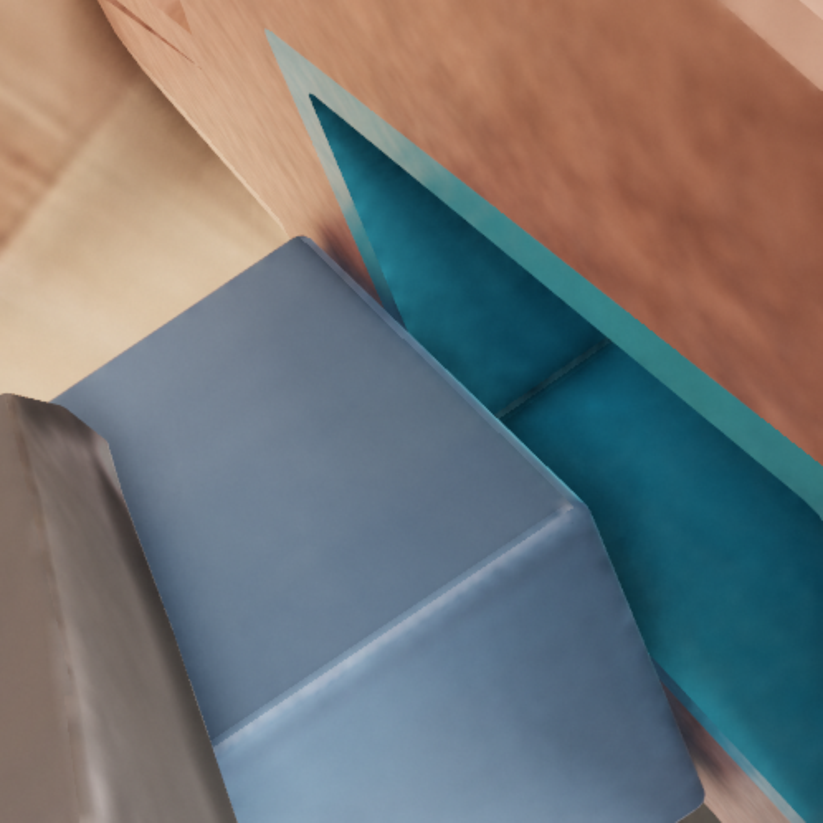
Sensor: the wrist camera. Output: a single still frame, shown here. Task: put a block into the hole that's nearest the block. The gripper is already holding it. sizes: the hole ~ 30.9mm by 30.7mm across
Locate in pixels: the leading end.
(499, 501)

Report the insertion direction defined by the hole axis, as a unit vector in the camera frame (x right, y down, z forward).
[0.83, -0.56, 0.03]

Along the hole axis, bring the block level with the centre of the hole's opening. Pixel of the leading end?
(505, 496)

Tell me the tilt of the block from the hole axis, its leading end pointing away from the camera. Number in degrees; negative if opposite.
-0.8

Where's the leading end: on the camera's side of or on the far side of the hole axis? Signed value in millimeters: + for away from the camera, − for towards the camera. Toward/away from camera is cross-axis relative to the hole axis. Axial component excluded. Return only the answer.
17.7

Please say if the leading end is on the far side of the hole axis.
yes

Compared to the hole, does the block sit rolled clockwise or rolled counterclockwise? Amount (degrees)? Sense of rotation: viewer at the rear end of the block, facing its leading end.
counterclockwise, 7.3°

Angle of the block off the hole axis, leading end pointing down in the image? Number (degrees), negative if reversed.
0.6

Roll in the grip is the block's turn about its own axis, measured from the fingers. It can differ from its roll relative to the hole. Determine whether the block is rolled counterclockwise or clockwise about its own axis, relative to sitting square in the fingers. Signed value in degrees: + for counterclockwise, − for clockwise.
6.0
